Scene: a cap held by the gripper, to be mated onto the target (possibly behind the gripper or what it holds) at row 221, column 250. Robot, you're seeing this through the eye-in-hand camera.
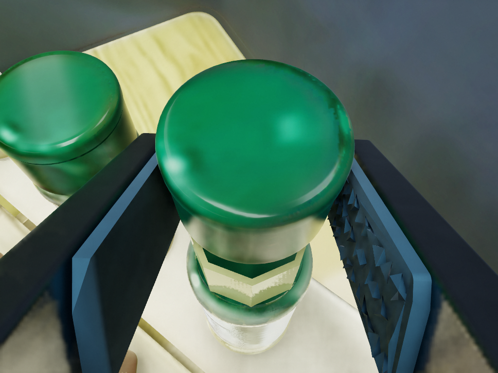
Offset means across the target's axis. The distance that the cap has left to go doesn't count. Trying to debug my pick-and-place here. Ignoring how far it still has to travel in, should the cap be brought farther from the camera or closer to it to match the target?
Closer
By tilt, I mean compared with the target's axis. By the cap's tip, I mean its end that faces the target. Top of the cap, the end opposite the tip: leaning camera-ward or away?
Camera-ward
